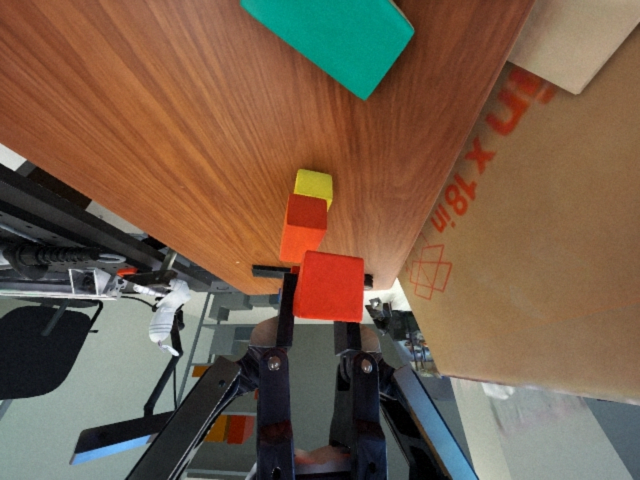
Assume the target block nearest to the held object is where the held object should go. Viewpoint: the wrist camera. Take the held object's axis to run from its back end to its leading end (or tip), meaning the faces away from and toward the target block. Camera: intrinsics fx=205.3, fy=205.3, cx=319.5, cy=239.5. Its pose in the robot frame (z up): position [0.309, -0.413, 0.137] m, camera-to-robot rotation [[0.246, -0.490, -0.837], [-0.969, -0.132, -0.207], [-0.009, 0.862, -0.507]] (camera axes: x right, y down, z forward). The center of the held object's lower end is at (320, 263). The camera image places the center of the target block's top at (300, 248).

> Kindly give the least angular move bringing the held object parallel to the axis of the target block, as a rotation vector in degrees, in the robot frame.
[1, 14, 0]
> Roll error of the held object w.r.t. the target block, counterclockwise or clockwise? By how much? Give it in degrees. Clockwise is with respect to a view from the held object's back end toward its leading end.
0°
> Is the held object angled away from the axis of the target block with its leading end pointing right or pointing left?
Right
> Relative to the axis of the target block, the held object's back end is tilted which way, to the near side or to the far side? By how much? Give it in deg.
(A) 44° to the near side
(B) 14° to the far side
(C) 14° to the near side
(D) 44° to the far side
B
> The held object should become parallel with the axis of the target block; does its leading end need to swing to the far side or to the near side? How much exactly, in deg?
Far side, 14°
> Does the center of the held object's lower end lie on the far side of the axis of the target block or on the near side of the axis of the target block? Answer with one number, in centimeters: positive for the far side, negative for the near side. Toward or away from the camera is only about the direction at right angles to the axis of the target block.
-3.39
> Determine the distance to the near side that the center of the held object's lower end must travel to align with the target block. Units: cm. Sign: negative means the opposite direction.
-3.39
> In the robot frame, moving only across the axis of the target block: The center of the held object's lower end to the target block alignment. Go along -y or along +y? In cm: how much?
+y, 0.81 cm
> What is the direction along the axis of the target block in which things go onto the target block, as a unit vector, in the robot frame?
[0.00, 0.00, -1.00]
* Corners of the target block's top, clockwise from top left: (285, 224), (328, 231), (310, 264), (278, 261)
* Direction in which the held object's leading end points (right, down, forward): [0.08, -0.95, 0.29]
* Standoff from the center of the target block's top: 2.77 cm
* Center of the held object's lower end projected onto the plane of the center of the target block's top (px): (321, 225)
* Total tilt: 14°
